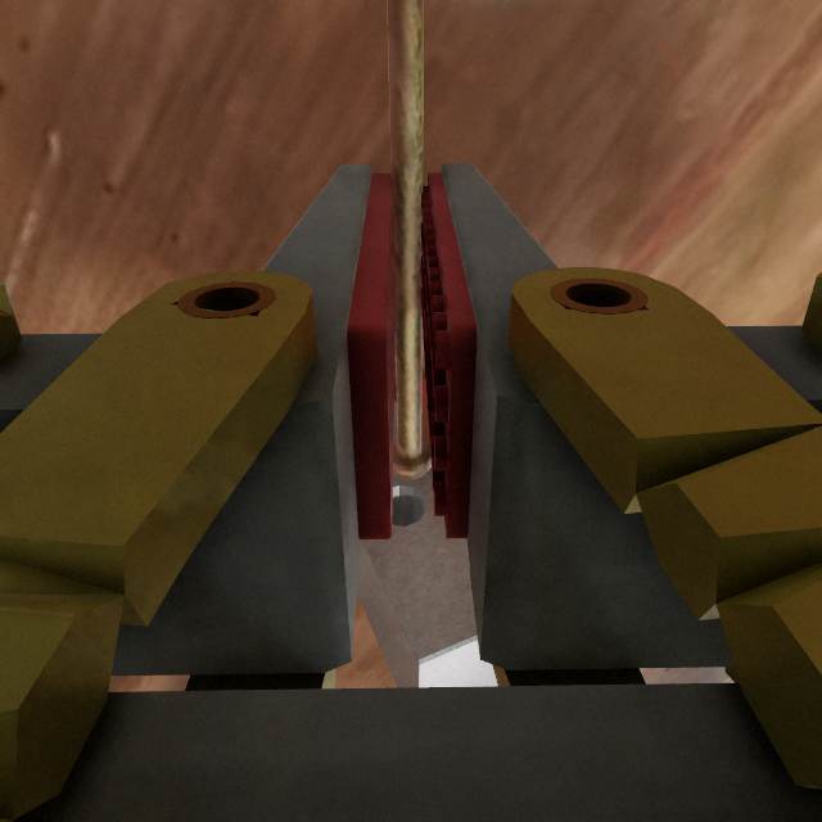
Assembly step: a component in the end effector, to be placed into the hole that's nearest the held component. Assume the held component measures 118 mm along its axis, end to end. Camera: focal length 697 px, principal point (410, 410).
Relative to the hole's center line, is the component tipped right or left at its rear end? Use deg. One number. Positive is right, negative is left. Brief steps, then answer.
Leading end at (409, 465)
50 mm back along its center line: (407, 228)
If it were straight, that would be at (411, 243)
The difference has a component of 3.4 px left
At about 6.85 px/mm, that's 3.4 / 6.85 = 0.5 mm
Its rear end leans asin(0.5 / 50) = 1° that way, so its leading end points right
=> -1
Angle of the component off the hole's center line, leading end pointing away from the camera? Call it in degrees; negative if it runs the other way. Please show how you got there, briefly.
If it were straight, the component would be seen about 40° from end-on
It's seen about 44° from end-on
Its rear end leans 44 - 40 = 4° away from the camera, so its leading end points towards the camera
=> -4
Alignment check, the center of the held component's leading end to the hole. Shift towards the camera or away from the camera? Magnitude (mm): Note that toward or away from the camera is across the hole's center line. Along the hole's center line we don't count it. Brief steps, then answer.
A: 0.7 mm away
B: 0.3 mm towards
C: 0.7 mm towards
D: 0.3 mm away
Leading end at (409, 465), hole at (401, 505)
Gap along the axis ≈ 12.0 mm
Pushed straight in, it lands at (409, 502)
Its miss has a component of 2.6 px away from the camera
Scale that way ≈ 3.91 px/mm
Offset = 2.6 / 3.91 = 0.7 mm
=> C
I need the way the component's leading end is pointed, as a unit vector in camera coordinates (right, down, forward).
[0.01, 0.75, 0.66]
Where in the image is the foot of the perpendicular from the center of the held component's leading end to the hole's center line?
(401, 468)
